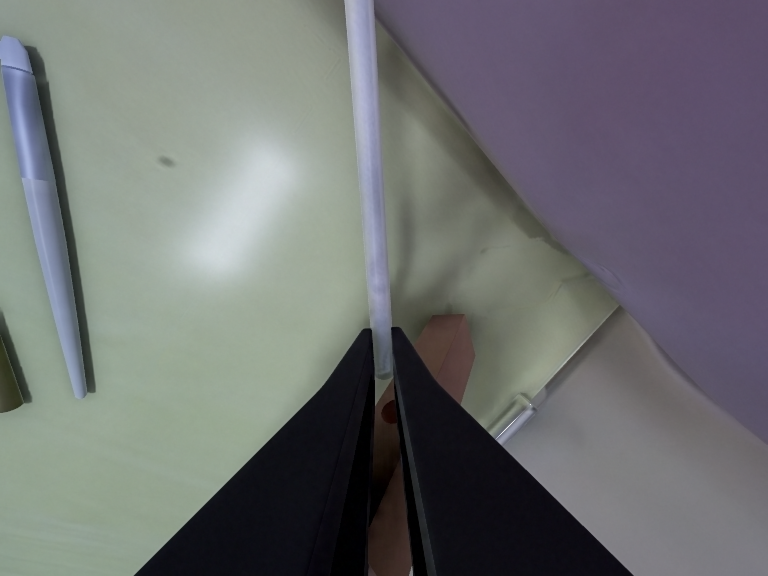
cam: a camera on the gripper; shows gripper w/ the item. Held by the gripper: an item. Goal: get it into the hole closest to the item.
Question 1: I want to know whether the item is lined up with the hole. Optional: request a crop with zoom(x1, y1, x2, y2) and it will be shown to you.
zoom(310, 290, 470, 450)
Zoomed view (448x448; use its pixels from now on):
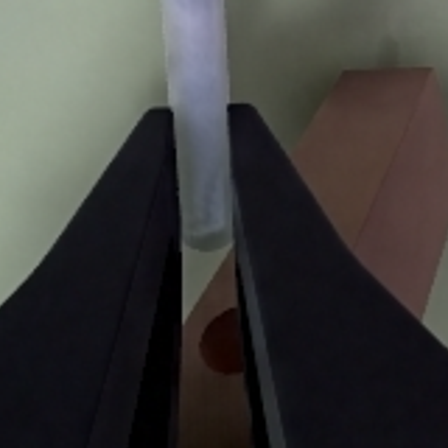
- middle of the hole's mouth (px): x=238, y=337
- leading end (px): x=208, y=241
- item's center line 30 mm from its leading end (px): x=193, y=21
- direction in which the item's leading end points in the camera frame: [0.06, 0.97, 0.25]
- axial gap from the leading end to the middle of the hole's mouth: 13.0 mm
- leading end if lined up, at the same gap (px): x=207, y=260
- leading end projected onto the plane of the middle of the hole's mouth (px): x=239, y=315

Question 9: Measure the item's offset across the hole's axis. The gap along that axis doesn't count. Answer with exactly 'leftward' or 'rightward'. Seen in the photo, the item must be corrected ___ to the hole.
leftward

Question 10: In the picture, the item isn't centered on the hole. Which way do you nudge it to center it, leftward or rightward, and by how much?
Leftward, 1.1 mm

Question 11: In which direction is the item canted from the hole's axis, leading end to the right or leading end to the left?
left

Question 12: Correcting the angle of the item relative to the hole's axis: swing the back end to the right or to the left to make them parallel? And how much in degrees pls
left, 16°

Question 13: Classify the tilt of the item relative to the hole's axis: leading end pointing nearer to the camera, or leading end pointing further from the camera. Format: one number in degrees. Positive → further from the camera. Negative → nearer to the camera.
-1

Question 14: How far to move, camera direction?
3.5 mm toward the camera.

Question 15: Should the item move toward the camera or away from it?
toward
